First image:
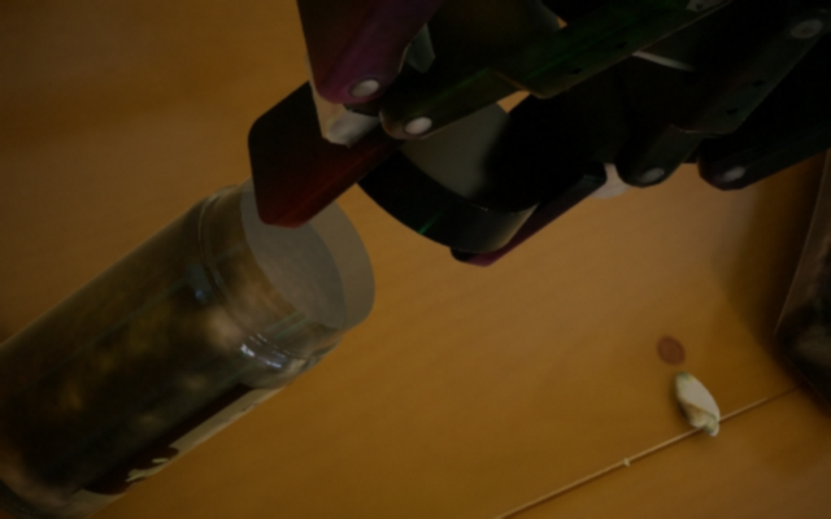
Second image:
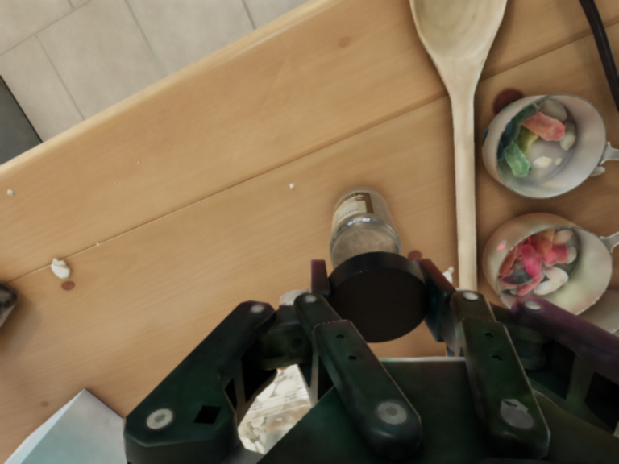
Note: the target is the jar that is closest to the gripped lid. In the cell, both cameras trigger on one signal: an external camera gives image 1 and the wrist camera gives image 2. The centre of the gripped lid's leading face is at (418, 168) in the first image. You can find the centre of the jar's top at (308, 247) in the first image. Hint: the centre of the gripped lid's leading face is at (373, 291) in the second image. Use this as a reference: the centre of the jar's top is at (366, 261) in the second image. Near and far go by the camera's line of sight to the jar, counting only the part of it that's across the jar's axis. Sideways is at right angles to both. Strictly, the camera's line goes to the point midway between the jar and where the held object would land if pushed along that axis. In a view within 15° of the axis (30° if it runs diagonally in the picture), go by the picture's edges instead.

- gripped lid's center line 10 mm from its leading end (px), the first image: (449, 131)
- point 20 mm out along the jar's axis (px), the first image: (381, 196)
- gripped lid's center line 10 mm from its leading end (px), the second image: (377, 307)
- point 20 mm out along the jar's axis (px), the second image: (368, 279)
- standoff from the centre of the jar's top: 31 mm
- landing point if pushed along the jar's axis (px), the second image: (369, 260)
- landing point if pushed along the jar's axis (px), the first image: (303, 248)
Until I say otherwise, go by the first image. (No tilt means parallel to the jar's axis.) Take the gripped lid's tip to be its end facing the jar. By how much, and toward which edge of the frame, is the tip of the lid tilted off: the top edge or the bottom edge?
14° toward the bottom edge
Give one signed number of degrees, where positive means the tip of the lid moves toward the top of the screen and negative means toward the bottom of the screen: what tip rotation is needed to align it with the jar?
14
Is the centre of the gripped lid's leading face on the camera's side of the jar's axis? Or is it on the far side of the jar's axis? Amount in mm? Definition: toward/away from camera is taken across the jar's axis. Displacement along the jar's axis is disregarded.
camera's side, 2 mm
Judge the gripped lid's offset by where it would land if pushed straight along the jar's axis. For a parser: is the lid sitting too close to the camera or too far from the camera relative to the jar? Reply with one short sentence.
It is too close to the camera.
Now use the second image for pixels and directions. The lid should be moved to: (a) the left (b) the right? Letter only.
a
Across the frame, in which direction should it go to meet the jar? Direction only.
left
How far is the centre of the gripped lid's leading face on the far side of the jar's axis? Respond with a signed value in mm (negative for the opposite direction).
0
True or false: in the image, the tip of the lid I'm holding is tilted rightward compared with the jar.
False
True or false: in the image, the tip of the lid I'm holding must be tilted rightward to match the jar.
True
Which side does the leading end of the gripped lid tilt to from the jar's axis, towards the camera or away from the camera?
towards
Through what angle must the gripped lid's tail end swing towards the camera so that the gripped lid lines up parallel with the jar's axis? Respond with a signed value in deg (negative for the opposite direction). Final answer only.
14
